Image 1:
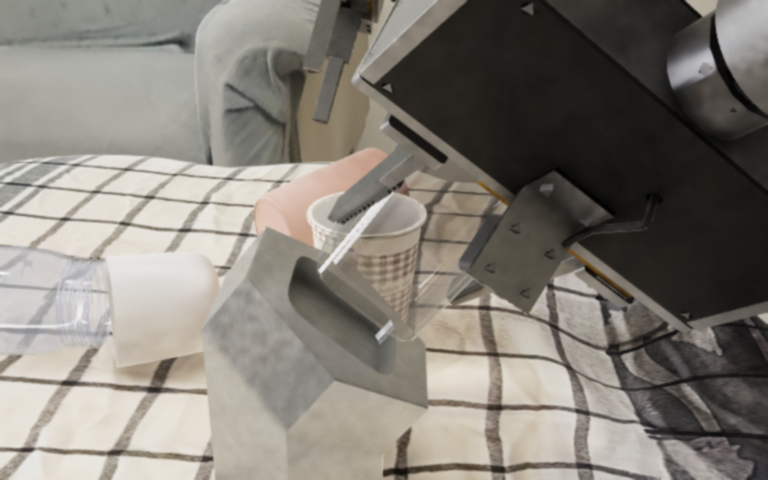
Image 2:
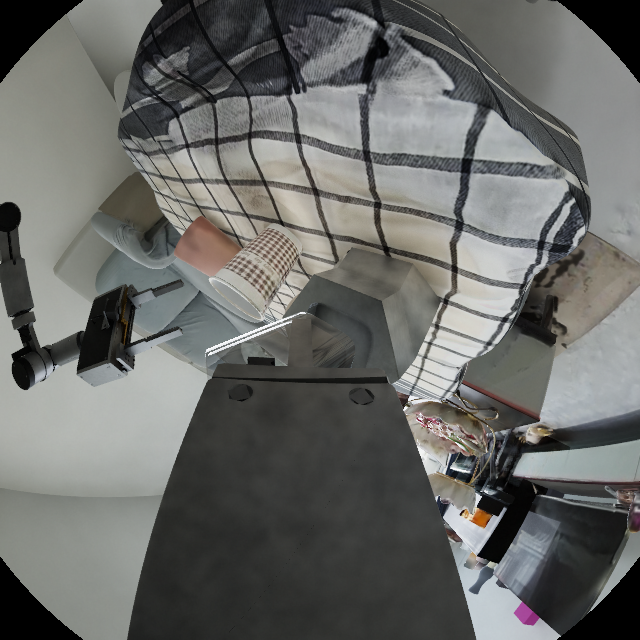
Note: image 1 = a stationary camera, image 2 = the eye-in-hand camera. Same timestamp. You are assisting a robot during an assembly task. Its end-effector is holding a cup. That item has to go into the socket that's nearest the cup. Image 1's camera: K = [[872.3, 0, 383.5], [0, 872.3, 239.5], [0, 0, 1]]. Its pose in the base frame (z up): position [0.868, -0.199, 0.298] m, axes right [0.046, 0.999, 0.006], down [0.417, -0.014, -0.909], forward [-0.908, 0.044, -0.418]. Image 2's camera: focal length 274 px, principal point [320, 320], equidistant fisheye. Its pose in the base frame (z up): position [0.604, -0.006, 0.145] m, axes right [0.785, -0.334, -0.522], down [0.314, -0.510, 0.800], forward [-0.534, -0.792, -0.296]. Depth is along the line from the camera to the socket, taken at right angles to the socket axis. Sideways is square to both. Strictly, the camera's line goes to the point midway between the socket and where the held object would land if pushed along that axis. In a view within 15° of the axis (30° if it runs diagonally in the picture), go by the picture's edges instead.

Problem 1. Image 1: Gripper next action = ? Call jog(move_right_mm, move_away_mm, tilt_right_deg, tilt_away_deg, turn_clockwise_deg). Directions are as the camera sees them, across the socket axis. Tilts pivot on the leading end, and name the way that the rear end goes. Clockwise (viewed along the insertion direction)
jog(0.0, -0.8, 1, -1, -3)
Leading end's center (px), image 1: [365, 290]
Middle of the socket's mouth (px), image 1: [344, 313]
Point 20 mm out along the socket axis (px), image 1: [370, 284]
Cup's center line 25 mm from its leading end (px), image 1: [398, 252]
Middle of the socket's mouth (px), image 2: [334, 345]
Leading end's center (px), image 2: [321, 352]
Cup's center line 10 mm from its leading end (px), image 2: [313, 357]
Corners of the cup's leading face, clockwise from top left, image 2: [300, 306], [360, 340], [342, 396], [292, 361]
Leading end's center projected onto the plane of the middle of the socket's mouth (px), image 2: [333, 345]
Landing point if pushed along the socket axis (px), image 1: [345, 312]
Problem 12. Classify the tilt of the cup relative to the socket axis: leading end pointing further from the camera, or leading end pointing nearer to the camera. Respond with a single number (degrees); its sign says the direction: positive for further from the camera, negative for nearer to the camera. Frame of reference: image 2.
-1
